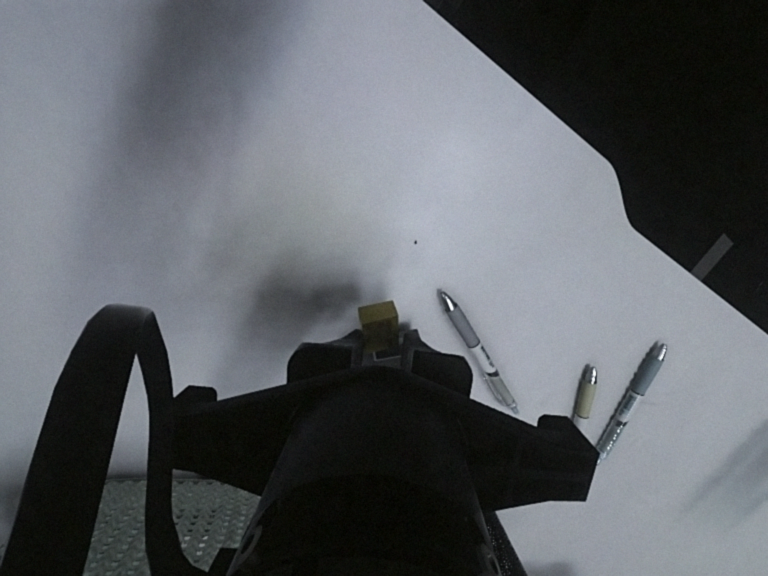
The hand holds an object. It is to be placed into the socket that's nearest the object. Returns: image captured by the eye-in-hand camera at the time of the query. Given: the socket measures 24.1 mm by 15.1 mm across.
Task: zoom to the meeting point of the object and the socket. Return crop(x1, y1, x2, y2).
crop(300, 270, 430, 400)
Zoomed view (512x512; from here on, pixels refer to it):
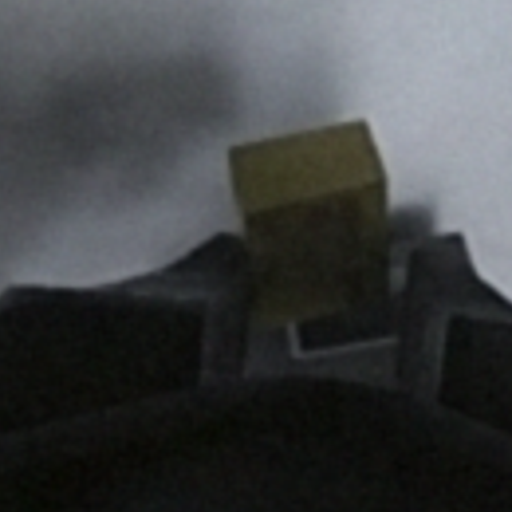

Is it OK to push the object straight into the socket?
Not yet. Tilt the object's tail end 9 degrees farther from the camera, pivoting on its leading end. Turn it 4 degrees clockwise, as seen from its tail end. Shift the object 7 mm right and 10 mm farther from the camera. Then slide it straight in.

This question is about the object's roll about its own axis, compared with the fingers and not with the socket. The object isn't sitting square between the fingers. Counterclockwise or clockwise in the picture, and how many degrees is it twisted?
Counterclockwise, 18°

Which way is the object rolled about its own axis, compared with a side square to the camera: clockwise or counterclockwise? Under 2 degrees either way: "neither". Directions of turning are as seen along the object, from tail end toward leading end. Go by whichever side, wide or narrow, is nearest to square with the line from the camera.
Counterclockwise

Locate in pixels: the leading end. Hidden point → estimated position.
[316, 285]

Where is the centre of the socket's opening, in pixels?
[360, 309]

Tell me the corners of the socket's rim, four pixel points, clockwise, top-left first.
[287, 288], [416, 267], [436, 330], [301, 353]

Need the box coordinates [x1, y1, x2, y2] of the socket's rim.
[287, 267, 436, 353]

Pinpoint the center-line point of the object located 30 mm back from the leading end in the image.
[307, 172]

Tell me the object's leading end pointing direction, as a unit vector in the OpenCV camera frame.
[0.03, 0.68, 0.73]

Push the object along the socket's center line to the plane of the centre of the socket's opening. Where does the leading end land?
[320, 356]
